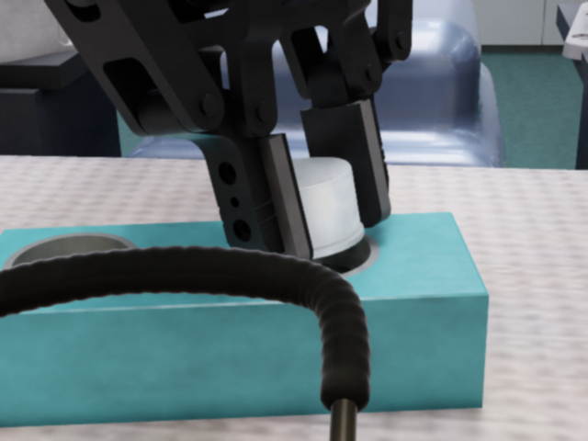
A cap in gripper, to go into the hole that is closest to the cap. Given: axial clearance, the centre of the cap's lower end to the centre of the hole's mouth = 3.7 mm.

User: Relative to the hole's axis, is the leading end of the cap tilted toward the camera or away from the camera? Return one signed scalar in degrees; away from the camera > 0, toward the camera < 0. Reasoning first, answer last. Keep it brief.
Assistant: Leading end at (307, 240)
20 mm back along its center line: (297, 176)
If it were straight, that would be at (305, 178)
The difference has a component of 3.0 px away from the camera
At about 1.26 px/mm, that's 3.0 / 1.26 = 2.4 mm
Its rear end leans asin(2.4 / 20) = 7° that way, so its leading end points toward the camera
Answer: -7
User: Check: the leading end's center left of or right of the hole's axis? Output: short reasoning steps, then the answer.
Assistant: Leading end at (307, 240), hole at (312, 250)
Gap along the axis ≈ 3.7 mm
Pushed straight in, it lands at (307, 252)
Its miss has a component of 4.7 px left
Scale that way ≈ 3.35 px/mm
Offset = 4.7 / 3.35 = 1.4 mm
Answer: left
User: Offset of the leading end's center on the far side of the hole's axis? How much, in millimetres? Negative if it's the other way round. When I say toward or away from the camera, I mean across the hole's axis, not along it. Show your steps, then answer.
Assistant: Leading end at (307, 240), hole at (312, 250)
Gap along the axis ≈ 3.7 mm
Pushed straight in, it lands at (307, 252)
Its miss has a component of 1.3 px toward the camera
Scale that way ≈ 1.47 px/mm
Offset = 1.3 / 1.47 = 0.9 mm
Answer: -0.9
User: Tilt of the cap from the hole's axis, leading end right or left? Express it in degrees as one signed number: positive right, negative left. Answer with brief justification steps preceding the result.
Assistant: Leading end at (307, 240)
20 mm back along its center line: (297, 176)
If it were straight, that would be at (305, 178)
The difference has a component of 8.6 px left
At about 3.46 px/mm, that's 8.6 / 3.46 = 2.5 mm
Its rear end leans asin(2.5 / 20) = 7° that way, so its leading end points right
Answer: 7
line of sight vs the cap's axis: 72°
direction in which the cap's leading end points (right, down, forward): [0.16, 0.94, 0.29]
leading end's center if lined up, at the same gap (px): (312, 239)
